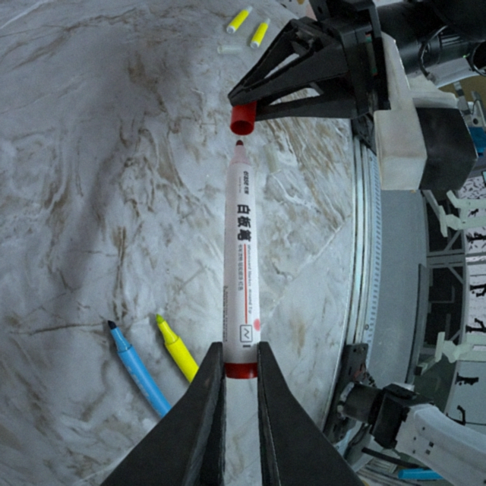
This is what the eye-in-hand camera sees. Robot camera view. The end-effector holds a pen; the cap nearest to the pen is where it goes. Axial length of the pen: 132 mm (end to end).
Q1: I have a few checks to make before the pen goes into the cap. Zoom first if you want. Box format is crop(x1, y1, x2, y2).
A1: crop(180, 90, 280, 190)
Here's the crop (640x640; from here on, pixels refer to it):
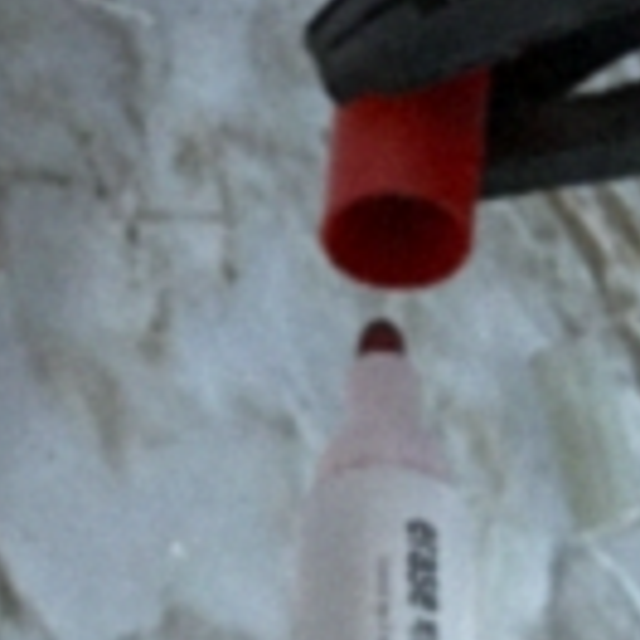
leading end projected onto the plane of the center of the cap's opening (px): x=386, y=257
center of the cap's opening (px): x=396, y=241
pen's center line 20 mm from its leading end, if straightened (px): x=366, y=484
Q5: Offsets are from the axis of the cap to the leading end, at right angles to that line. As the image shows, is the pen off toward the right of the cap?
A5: No
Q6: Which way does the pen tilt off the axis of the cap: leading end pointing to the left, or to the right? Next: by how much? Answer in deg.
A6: 4° left
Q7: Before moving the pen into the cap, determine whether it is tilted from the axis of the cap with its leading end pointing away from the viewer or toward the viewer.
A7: away
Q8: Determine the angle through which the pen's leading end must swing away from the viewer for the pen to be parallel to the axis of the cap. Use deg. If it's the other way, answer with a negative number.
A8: -7
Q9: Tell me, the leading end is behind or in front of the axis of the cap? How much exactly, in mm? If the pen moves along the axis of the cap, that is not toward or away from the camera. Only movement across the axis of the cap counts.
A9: 2.5 mm behind
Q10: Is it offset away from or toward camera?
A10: Away
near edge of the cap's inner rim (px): x=400, y=194
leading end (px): x=380, y=323
